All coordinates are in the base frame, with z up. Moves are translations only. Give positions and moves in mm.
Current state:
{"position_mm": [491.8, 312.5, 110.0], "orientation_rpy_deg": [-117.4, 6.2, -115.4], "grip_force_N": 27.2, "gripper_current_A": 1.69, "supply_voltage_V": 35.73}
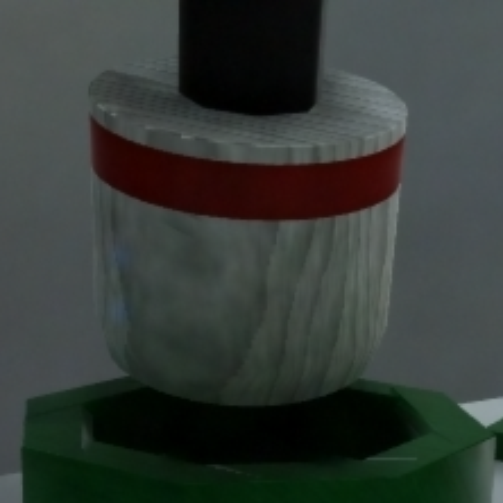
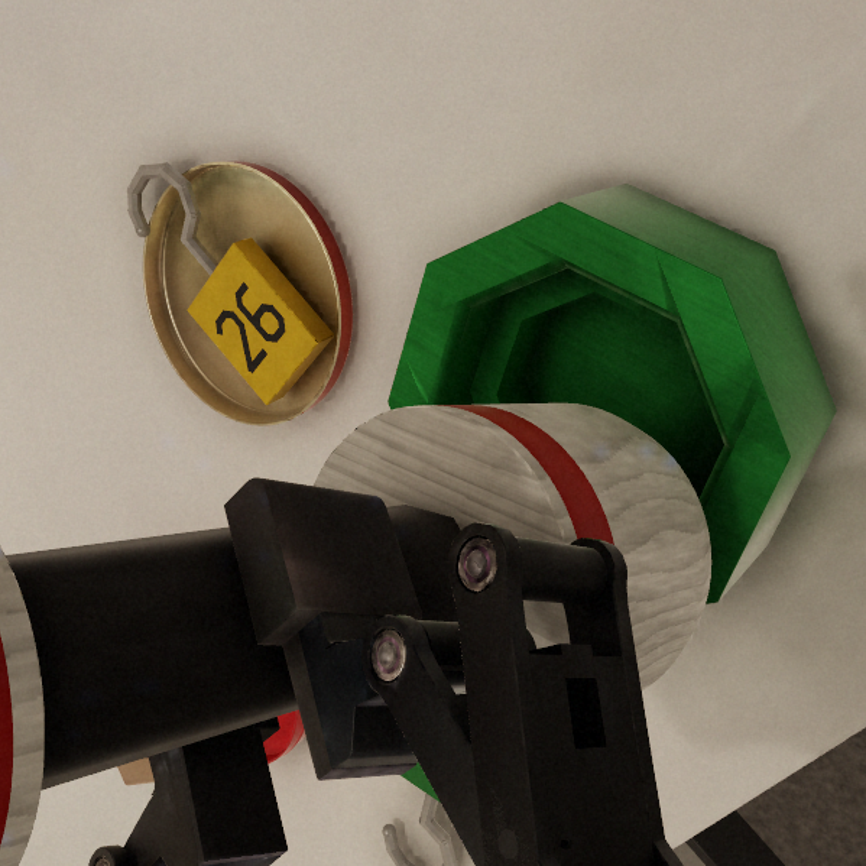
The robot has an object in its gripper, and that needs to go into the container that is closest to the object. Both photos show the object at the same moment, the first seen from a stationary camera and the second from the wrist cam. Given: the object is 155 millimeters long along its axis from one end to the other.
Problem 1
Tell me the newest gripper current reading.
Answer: 1.69 A
